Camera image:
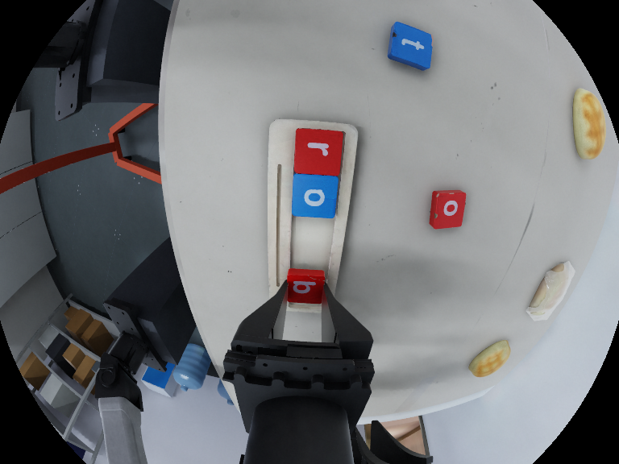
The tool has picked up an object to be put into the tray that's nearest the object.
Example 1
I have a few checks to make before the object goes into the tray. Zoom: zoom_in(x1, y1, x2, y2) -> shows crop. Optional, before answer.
zoom_in(190, 140, 410, 360)
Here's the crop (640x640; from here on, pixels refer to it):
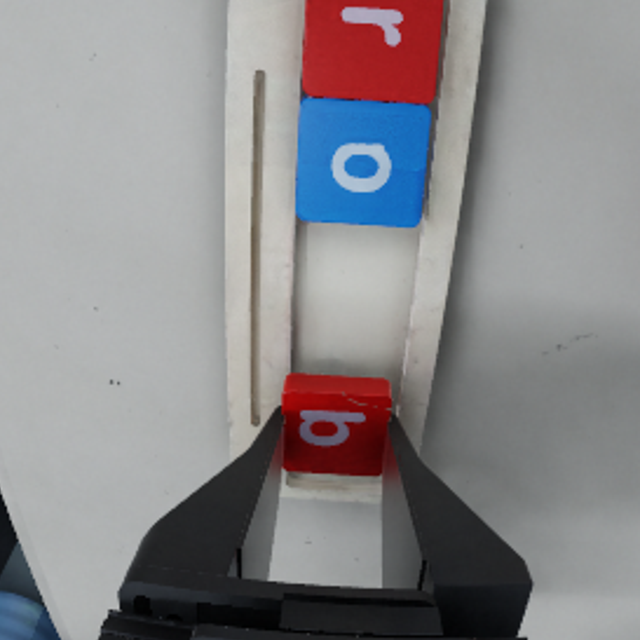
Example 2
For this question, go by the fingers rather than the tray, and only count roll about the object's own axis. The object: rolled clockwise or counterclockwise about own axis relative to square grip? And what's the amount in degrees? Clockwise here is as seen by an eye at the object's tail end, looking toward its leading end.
Counterclockwise, 0.8°
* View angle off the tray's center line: 34.8°
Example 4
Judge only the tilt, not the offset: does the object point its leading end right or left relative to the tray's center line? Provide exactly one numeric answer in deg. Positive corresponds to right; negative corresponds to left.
-0.3
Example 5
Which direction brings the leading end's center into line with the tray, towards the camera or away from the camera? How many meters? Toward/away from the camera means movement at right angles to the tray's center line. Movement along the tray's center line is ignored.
Towards, 0.0169 m
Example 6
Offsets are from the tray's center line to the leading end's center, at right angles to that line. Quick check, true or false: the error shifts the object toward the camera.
False
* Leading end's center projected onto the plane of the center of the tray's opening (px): (335, 413)
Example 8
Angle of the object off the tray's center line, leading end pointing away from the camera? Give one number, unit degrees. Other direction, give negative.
0.6
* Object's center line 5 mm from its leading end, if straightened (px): (335, 427)
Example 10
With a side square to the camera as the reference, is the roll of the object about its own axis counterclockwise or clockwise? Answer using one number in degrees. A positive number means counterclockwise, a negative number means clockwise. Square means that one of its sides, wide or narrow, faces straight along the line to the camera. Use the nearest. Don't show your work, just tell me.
-0.9
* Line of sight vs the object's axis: 38.5°
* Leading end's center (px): (335, 417)
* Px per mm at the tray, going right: 3.4
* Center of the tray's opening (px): (346, 368)
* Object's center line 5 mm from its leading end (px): (335, 427)
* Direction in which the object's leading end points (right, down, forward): [0.01, -0.43, 0.91]
